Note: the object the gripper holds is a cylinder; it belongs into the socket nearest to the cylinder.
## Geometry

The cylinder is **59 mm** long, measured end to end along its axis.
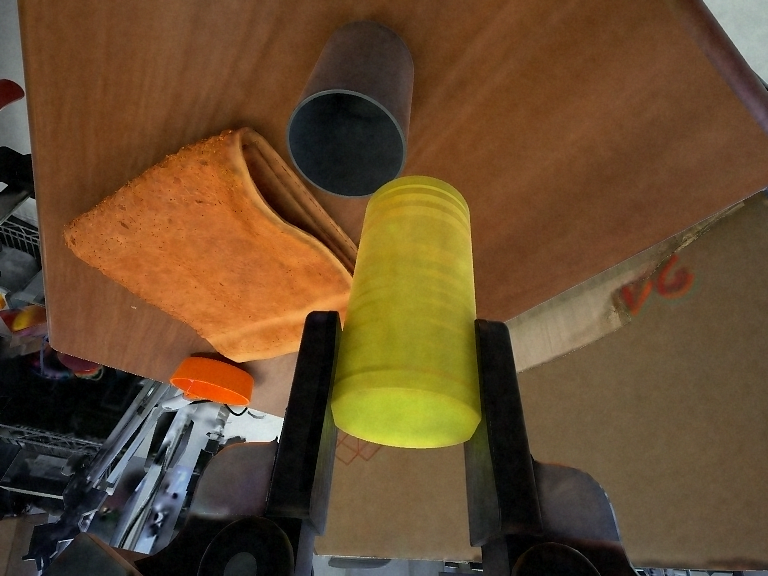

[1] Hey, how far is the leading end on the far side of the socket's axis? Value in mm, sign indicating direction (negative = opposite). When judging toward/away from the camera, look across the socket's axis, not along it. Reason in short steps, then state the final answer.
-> Leading end at (416,219), socket at (346,150)
Gap along the axis ≈ 39.4 mm
Pushed straight in, it lands at (422,142)
Its miss has a component of 23.2 px towards the camera
Scale that way ≈ 2.51 px/mm
Offset = 23.2 / 2.51 = 9.2 mm
=> -9.2
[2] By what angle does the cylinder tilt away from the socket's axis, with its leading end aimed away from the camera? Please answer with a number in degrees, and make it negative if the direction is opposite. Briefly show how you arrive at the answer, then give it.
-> Leading end at (416,219)
50 mm back along its center line: (406,378)
If it were straight, that would be at (405,382)
The difference has a component of 3.5 px towards the camera
At about 2.16 px/mm, that's 3.5 / 2.16 = 1.6 mm
Its rear end leans asin(1.6 / 50) = 2° that way, so its leading end points away from the camera
=> +2
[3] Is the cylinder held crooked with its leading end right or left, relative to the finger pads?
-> Right
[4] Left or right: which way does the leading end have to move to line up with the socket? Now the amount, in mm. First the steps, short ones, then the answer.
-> Leading end at (416,219), socket at (346,150)
Gap along the axis ≈ 39.4 mm
Pushed straight in, it lands at (422,142)
Its miss has a component of 73.5 px right
Scale that way ≈ 2.82 px/mm
Offset = 73.5 / 2.82 = 26.1 mm
=> Left, 26.1 mm
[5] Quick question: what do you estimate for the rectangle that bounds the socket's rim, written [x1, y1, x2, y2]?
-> [289, 93, 402, 196]
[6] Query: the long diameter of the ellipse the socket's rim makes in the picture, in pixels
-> 117 px
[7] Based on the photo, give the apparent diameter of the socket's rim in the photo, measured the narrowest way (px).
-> 98 px
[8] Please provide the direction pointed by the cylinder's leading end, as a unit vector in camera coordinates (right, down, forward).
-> [0.10, -0.77, 0.63]
